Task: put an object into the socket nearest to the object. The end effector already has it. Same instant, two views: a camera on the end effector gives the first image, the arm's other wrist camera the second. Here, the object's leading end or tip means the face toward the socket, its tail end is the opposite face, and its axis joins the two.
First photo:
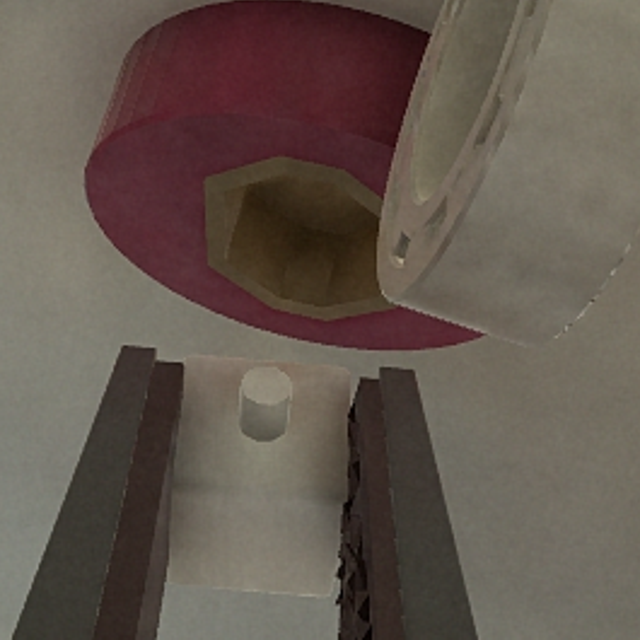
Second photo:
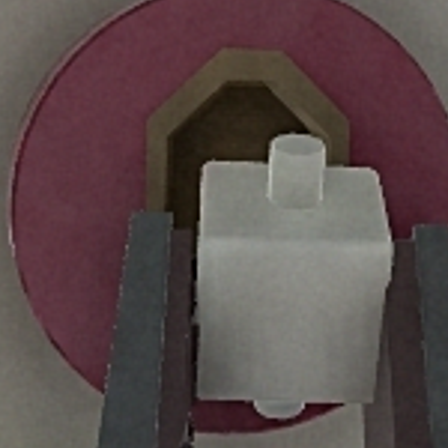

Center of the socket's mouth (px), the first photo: (305, 245)
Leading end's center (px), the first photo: (262, 410)
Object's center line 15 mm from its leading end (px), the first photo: (253, 527)
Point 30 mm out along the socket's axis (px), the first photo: (239, 495)
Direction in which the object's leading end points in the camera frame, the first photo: [0.06, -0.67, 0.74]
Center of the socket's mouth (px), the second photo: (248, 210)
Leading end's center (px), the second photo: (285, 238)
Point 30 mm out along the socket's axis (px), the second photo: (308, 252)
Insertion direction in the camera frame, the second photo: [-0.28, -0.09, 0.96]
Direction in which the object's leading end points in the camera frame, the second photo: [-0.10, -0.39, 0.91]
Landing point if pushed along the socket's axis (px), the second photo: (247, 211)
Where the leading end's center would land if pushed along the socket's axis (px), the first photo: (305, 245)
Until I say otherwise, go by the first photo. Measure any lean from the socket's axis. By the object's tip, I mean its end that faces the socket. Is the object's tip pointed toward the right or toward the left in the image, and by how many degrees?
Toward the left, 8°
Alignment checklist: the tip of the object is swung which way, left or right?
left
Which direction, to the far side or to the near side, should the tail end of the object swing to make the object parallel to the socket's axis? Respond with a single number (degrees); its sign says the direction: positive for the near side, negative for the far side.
-19
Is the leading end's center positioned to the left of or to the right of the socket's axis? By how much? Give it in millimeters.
Right, 0.1 mm
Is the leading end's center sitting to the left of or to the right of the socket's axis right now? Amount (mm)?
Right, 0.1 mm
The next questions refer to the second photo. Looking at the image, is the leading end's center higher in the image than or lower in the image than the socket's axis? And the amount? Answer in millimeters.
Lower, 0.1 mm
